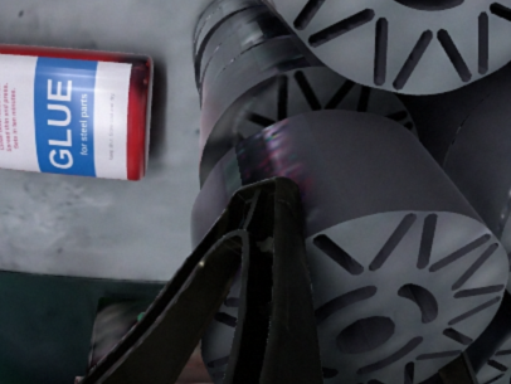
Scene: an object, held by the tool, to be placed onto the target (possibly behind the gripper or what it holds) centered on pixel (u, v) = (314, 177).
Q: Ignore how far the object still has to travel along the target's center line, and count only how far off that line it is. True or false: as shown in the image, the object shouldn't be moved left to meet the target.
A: True
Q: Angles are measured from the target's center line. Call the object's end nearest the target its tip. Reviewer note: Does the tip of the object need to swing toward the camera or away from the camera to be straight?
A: The tip needs to swing 7° away from the camera.
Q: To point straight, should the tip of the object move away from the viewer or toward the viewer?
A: away
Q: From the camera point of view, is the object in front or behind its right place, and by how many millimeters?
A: Behind, 2.3 mm
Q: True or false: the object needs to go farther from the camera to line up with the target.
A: False
